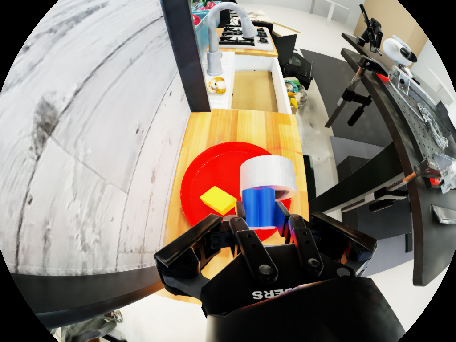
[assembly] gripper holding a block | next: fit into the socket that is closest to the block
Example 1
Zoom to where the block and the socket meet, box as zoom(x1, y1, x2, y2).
zoom(200, 150, 300, 250)
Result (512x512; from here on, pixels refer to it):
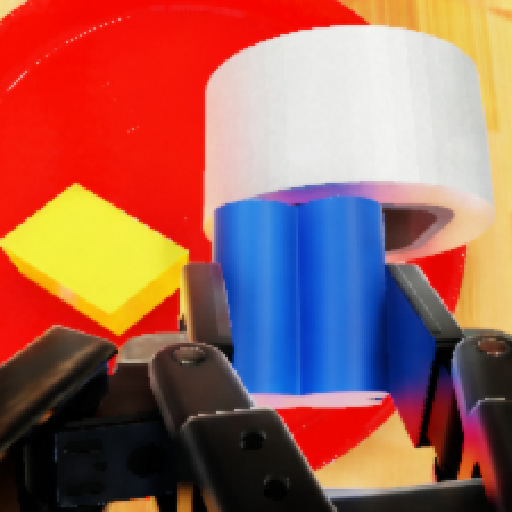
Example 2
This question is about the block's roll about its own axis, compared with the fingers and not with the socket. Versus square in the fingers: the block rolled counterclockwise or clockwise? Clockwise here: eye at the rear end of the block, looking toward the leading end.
counterclockwise
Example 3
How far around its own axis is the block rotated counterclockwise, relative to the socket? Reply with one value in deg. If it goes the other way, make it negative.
+11
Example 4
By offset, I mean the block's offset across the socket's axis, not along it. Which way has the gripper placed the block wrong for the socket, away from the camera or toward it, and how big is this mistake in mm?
Toward the camera, 25.6 mm.
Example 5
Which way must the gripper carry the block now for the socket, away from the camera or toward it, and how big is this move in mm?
Away from the camera, 25.6 mm.
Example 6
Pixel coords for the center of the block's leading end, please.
(298, 223)
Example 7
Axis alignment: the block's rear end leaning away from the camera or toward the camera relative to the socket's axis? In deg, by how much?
0°
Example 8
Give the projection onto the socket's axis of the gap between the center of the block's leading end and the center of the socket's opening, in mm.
4.8 mm
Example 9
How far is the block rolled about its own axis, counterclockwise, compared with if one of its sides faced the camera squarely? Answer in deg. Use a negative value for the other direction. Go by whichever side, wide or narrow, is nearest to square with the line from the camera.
+1
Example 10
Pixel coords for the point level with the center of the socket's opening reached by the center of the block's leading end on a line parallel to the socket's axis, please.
(298, 202)
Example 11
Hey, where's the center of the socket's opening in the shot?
(349, 232)
